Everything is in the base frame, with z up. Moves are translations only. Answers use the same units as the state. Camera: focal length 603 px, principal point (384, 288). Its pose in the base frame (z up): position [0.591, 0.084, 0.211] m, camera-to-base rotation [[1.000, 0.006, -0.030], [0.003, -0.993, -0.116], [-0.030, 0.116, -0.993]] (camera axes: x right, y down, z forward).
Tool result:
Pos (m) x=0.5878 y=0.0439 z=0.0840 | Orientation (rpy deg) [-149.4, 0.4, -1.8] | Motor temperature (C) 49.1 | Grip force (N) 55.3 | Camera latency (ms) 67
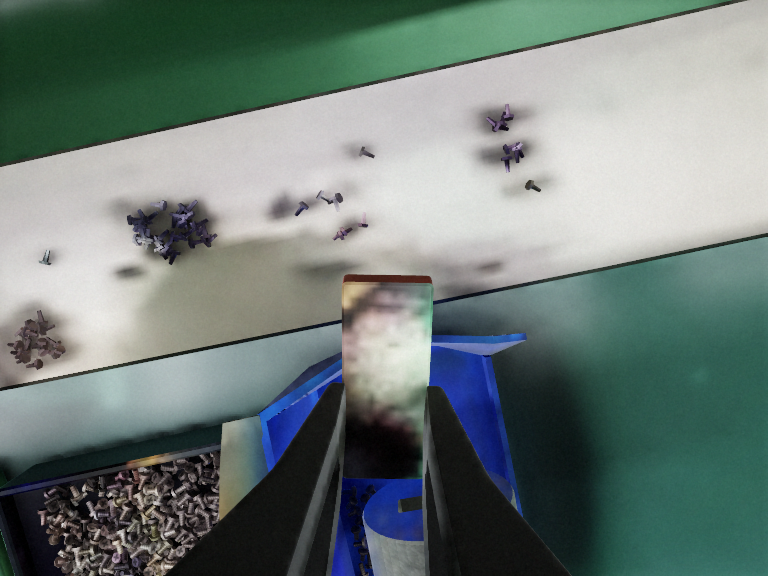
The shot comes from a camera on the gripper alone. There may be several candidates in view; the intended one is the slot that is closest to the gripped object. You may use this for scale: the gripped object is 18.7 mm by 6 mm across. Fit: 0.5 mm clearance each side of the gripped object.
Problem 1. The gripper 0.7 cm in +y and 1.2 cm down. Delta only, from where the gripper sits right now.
x=0.0000 y=0.0070 z=-0.0120
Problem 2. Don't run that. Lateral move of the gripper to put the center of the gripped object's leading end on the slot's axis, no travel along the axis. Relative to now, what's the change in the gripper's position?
x=0.0106 y=0.0020 z=-0.0090
